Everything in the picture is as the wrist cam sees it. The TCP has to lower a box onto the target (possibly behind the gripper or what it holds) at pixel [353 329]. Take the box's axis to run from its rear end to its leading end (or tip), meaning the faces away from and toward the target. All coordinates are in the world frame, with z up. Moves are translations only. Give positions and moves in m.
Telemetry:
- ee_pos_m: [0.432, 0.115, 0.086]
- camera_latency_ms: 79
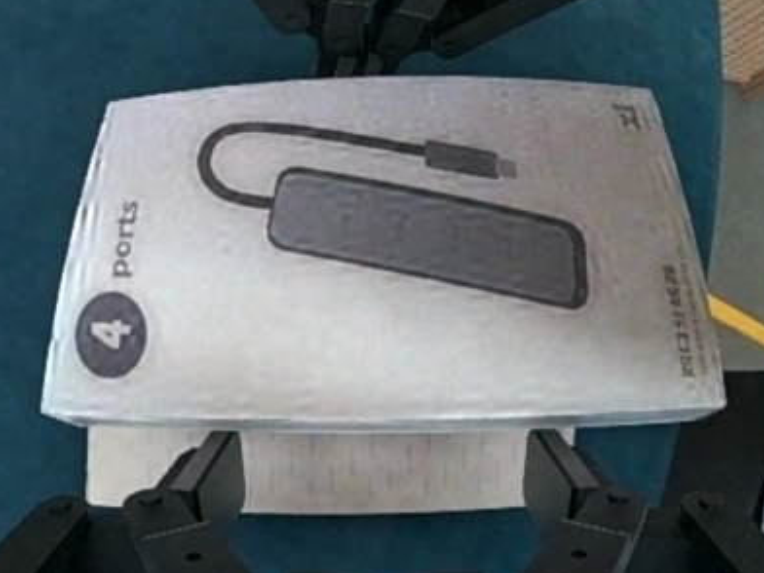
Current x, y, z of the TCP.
[0.432, 0.115, 0.086]

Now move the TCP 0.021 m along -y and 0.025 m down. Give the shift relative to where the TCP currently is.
[0.000, -0.021, -0.025]
